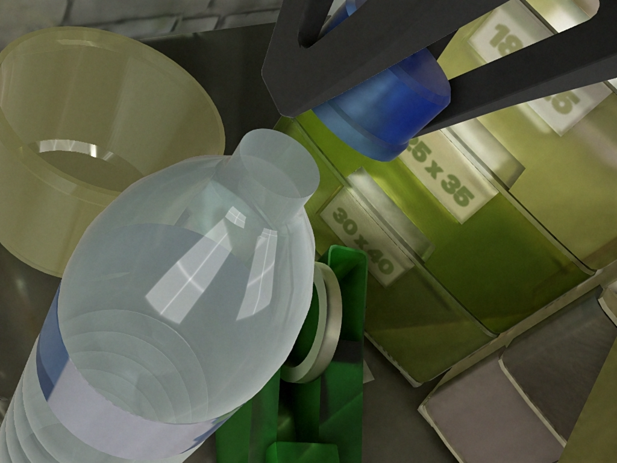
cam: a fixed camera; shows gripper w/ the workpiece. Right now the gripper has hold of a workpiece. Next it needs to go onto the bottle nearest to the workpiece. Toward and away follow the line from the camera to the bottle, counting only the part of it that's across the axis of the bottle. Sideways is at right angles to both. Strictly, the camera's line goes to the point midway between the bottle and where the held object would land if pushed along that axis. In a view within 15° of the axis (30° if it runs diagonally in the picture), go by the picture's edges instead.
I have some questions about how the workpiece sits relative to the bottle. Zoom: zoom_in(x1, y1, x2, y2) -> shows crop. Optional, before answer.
zoom_in(210, 0, 570, 360)
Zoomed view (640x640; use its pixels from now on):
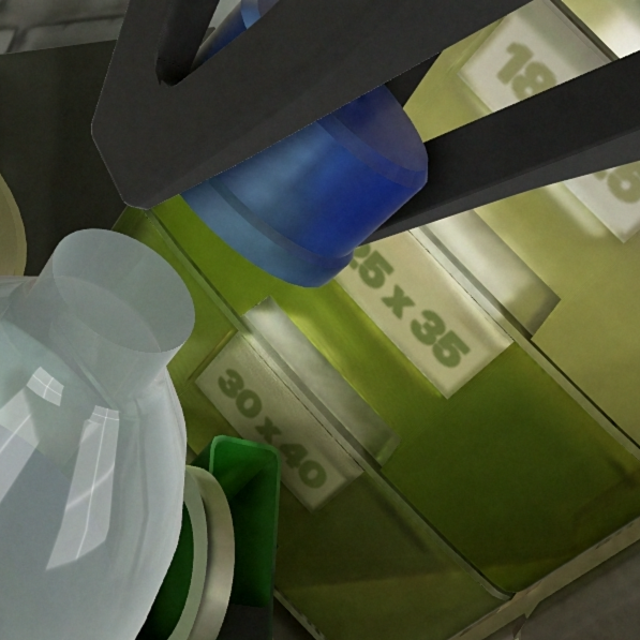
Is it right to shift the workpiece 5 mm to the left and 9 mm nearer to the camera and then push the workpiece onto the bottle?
Not yet. That move goes the wrong way. Tilt the workpiece's top 8 degrees to the left and 10 degrees nearer to the camera, pivoting on its lower end. Move the workpiece 5 mm to the left and 9 mm further from the camera. Then slide it straight on.
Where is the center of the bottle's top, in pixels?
(125, 288)
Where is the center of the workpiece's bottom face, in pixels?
(241, 187)
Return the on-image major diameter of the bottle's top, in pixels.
160 px
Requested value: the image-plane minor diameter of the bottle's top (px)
100 px
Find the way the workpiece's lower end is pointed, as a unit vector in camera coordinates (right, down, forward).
[-0.63, 0.57, 0.52]
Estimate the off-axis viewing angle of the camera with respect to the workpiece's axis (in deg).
69 degrees
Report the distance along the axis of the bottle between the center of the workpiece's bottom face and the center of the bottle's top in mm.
33 mm
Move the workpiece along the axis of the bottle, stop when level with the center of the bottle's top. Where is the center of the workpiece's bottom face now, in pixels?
(132, 335)
